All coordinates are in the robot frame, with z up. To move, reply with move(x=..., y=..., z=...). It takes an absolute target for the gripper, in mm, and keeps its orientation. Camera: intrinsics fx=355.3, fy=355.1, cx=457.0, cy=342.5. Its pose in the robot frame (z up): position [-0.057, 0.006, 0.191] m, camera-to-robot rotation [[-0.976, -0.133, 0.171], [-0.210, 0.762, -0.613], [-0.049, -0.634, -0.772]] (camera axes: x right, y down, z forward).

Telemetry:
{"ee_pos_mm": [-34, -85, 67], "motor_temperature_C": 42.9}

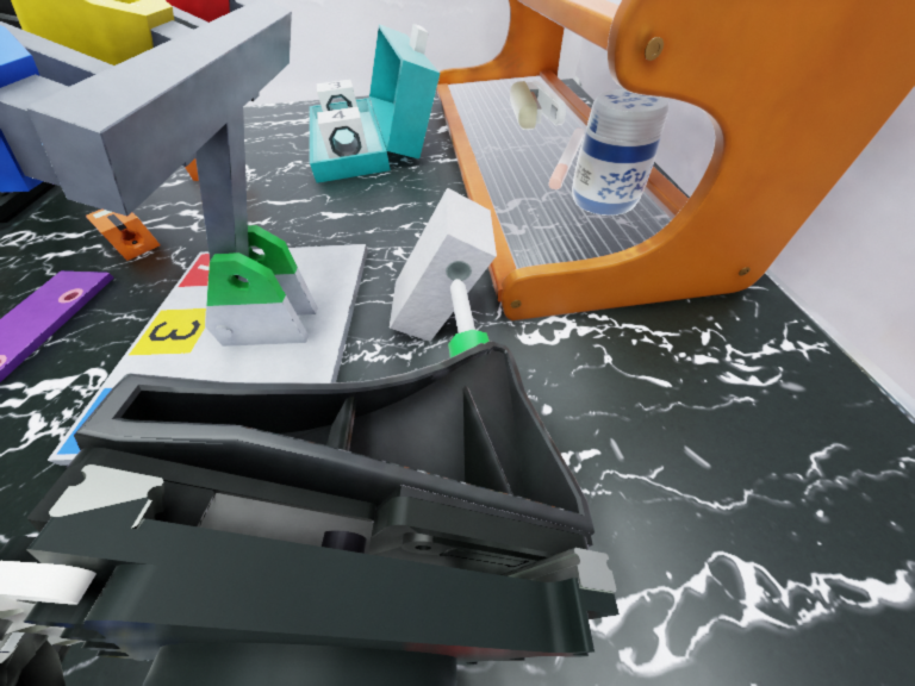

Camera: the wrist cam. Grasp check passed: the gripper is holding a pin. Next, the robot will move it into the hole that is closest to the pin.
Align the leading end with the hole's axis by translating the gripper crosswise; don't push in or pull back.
move(x=-35, y=-85, z=63)
